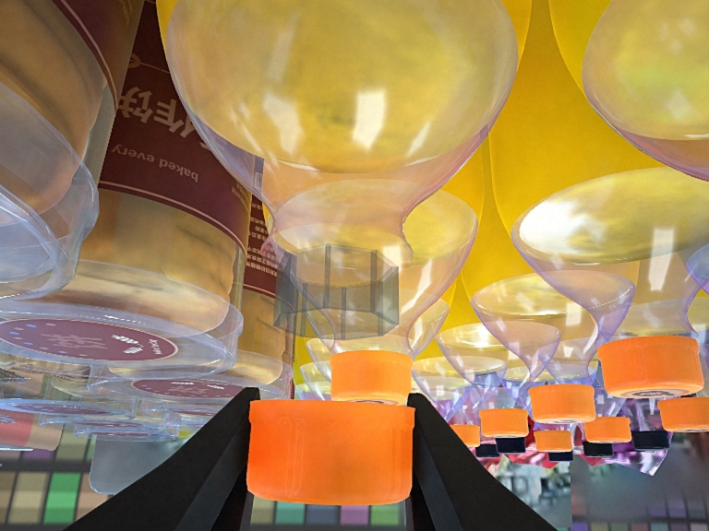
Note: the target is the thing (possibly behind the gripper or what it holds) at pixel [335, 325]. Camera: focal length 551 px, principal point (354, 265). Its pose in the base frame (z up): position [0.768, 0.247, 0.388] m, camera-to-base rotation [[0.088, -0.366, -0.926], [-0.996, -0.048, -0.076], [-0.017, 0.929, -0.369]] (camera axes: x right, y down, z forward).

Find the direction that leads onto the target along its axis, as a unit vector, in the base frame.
[0.00, 0.00, -1.00]
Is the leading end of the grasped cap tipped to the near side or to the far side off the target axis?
Near side
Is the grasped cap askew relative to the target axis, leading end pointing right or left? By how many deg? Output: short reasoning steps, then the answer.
Leading end at (333, 406)
10 mm back along its center line: (330, 461)
If it were straight, that would be at (331, 461)
The difference has a component of 1.0 px left
At about 5.38 px/mm, that's 1.0 / 5.38 = 0.2 mm
Its back end leans asin(0.2 / 10) = 1° that way, so its leading end points right
Final answer: Right, 1°
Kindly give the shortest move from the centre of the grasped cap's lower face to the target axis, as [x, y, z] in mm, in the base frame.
[-2.1, 0.0, 0.0]
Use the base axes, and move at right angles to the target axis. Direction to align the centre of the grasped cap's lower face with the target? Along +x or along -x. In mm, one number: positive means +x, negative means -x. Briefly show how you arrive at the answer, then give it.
Move right ≈ -0.1 mm, along [0.05, -1.00, 0.00]
Move to the far side ≈ 2.1 mm, along [-1.00, -0.05, 0.00]
x: -0.1 × 0.05 + 2.1 × -1.0 = -2.1 mm
Final answer: -2.1
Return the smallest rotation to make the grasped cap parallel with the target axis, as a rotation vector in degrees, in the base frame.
[1, 4, 0]
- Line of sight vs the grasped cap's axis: 87°
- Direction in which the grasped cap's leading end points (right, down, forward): [0.04, -0.95, 0.30]
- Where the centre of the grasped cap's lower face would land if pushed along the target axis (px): (335, 322)
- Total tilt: 4°
